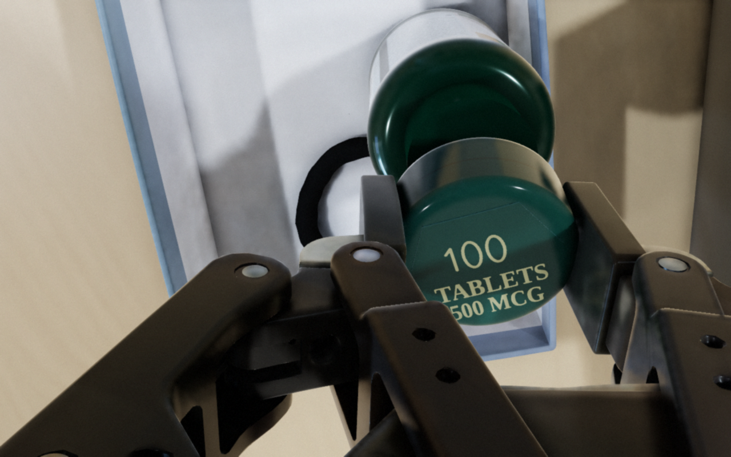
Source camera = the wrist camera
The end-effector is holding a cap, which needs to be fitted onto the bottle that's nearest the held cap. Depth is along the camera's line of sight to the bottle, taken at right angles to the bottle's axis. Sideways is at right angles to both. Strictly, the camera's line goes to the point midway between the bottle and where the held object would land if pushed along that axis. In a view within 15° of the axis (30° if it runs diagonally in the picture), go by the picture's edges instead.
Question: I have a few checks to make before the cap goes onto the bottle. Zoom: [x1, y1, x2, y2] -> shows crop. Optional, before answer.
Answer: [310, 0, 670, 360]
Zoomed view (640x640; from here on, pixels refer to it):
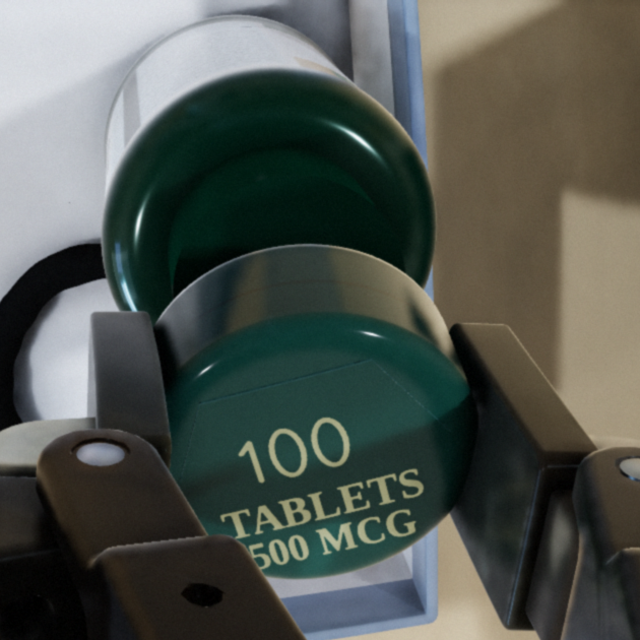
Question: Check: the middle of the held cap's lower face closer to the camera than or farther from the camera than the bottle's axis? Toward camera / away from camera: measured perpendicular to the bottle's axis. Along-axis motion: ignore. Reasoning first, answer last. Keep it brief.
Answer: Leading end at (293, 376), bottle at (288, 290)
Gap along the axis ≈ 11.9 mm
Pushed straight on, it lands at (283, 345)
Its miss has a component of 49.9 px farther from the camera
Scale that way ≈ 7.02 px/mm
Offset = 49.9 / 7.02 = 7.1 mm
Final answer: Farther
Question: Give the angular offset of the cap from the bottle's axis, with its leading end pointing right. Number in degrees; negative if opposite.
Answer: 5
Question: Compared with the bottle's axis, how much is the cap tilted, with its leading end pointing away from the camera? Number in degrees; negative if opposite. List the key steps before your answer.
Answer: If it were straight, the cap would be seen about 22° from end-on
It's seen about 37° from end-on
Its tail end leans 37 - 22 = 15° farther from the camera, so its leading end points closer to the camera
Final answer: -15
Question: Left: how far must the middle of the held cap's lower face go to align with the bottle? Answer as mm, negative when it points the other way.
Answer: -3.3
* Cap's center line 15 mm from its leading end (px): (307, 450)
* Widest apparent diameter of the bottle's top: 237 px
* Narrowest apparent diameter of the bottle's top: 219 px
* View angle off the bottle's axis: 18 degrees
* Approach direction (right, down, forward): [0.01, -0.37, 0.93]
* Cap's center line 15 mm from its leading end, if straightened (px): (309, 421)
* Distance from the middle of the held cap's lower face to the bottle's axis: 7.8 mm
